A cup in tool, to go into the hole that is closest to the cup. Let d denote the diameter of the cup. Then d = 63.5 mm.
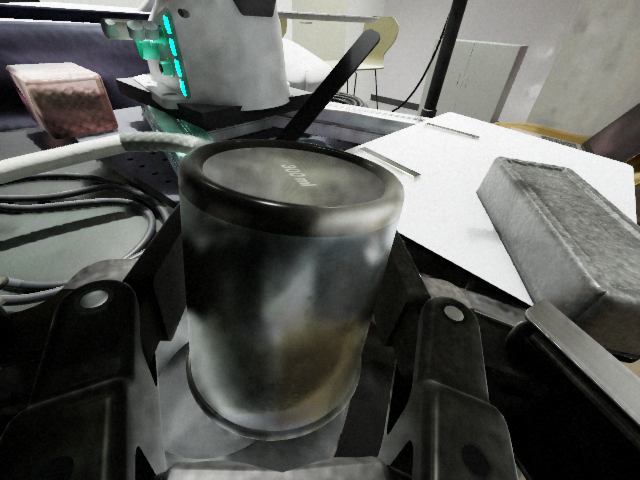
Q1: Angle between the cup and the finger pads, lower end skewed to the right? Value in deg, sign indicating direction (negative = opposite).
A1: -0.6
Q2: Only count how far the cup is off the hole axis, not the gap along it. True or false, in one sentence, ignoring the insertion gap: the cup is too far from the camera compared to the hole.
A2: False, it is not too far from the camera.
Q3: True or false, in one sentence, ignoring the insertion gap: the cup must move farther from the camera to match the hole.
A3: True, it must move farther from the camera.
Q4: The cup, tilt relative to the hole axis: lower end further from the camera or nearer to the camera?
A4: Nearer
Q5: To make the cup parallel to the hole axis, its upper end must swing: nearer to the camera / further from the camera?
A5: Nearer
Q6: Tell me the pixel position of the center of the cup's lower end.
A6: [278, 347]
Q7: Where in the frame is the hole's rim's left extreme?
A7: [135, 387]
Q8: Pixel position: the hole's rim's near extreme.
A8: [233, 453]
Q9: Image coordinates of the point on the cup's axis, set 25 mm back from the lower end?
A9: [283, 298]
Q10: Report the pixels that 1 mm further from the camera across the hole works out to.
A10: 2.2
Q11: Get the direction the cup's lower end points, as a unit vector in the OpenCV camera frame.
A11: [-0.14, 0.85, 0.50]
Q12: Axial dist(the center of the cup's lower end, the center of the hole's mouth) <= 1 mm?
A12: No
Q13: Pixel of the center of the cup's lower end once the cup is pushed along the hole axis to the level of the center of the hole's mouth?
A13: [279, 372]
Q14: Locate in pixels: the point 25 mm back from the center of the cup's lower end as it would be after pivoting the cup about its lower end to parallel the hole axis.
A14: [276, 305]
